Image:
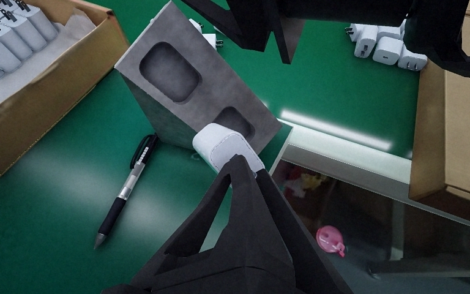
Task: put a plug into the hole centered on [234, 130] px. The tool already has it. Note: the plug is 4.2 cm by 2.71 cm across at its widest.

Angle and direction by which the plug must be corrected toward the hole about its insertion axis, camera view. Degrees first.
11° counterclockwise
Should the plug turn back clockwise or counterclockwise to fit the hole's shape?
counterclockwise
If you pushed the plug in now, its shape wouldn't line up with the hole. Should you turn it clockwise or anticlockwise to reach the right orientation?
Turn it anticlockwise.
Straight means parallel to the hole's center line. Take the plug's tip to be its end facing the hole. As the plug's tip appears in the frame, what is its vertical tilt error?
Tip tilted down
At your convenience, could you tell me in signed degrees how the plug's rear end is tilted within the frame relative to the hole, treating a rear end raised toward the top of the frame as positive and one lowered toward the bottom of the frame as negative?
+9°
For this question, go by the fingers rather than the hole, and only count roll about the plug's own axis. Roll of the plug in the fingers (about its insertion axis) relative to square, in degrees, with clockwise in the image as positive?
10°
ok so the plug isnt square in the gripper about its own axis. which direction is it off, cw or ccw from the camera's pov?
cw
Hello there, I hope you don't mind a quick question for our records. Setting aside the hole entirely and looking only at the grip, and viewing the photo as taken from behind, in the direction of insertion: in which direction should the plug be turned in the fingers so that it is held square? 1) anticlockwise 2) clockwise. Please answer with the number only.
1
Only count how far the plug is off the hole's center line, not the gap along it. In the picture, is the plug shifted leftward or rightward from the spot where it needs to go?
It's shifted leftward.
